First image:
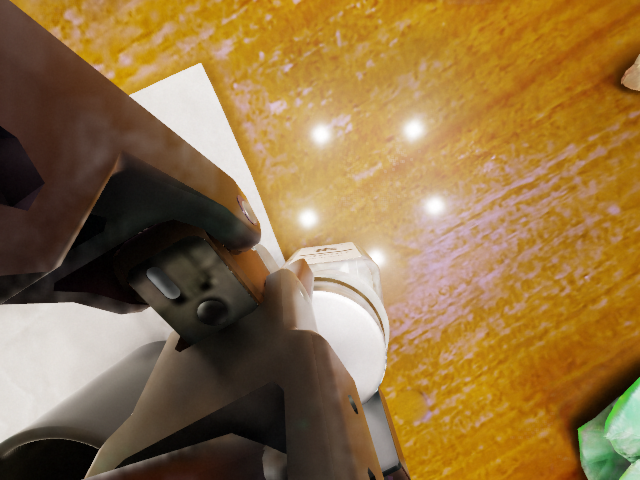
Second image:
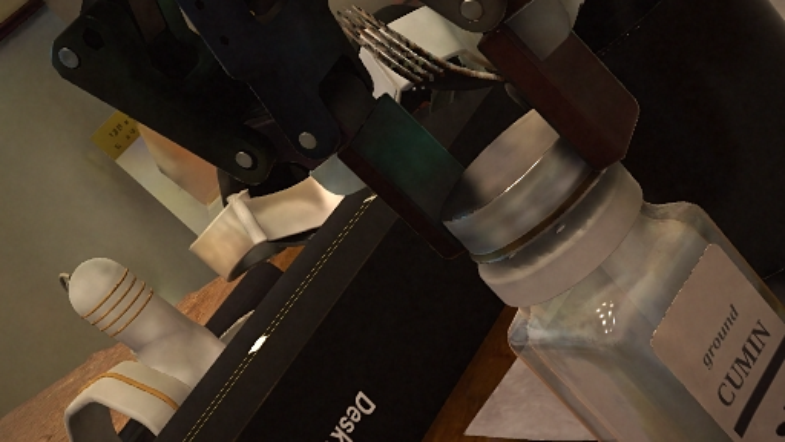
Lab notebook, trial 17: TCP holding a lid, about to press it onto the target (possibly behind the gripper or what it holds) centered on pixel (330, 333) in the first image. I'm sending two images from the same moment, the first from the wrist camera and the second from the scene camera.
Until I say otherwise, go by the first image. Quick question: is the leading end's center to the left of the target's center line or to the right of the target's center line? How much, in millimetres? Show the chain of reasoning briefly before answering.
Leading end at (318, 340), target at (330, 333)
Gap along the axis ≈ 2.4 mm
Pushed straight on, it lands at (318, 337)
Its miss has a component of 11.2 px left
Scale that way ≈ 2.94 px/mm
Offset = 11.2 / 2.94 = 3.8 mm
Answer: left, 3.8 mm

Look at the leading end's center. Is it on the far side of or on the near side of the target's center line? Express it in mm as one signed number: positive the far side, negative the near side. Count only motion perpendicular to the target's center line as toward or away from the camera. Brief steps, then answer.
The first image: leading end at (318, 340), target at (330, 333)
The second image: leading end at (544, 194), target at (544, 214)
Let g be the gap along the axis, d the offset away from the first image's camera, and s the offset to the right in the first image
s ≈ -3.8 mm
In the first image it looks 2.3 mm out along the axis: 0.33 g + 0.94 d + 0.04 s = 2.3
In the second image it looks 3.4 mm out along the axis: 0.93 g + 0.34 d - 0.14 s = 3.4
Solving: g = 2.4 mm, d = 1.8 mm
Answer: 1.8

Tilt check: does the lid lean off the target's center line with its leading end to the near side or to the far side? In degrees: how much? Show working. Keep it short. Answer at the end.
If it were straight, the lid would be seen about 21° from end-on
It's seen about 25° from end-on
Its rear end leans 25 - 21 = 4° to the far side, so its leading end points to the near side
Answer: near side, 4 degrees

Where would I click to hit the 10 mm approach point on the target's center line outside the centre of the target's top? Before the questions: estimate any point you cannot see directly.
(330, 344)

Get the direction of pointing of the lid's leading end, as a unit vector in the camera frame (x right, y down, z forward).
[0.04, -0.15, 0.99]

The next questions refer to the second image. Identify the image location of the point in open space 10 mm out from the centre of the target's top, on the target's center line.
(516, 182)

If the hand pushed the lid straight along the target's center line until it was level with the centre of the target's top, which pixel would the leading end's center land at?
(550, 202)
